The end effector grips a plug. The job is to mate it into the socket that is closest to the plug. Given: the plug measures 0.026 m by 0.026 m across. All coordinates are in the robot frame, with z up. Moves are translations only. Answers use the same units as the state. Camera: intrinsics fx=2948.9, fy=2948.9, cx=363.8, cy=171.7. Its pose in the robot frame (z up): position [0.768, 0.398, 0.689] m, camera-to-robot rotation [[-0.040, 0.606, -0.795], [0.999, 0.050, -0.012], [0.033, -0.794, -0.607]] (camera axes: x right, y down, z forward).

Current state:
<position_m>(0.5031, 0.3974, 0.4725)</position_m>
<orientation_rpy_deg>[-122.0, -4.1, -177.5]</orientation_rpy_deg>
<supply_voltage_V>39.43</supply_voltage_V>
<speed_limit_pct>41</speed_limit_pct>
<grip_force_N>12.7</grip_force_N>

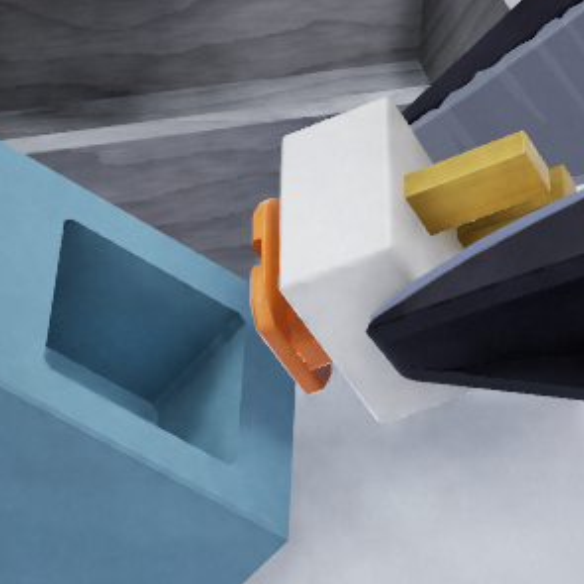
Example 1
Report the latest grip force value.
12.7 N

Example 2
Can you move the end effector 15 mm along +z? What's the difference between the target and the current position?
(0.0000, 0.0000, 0.0150)
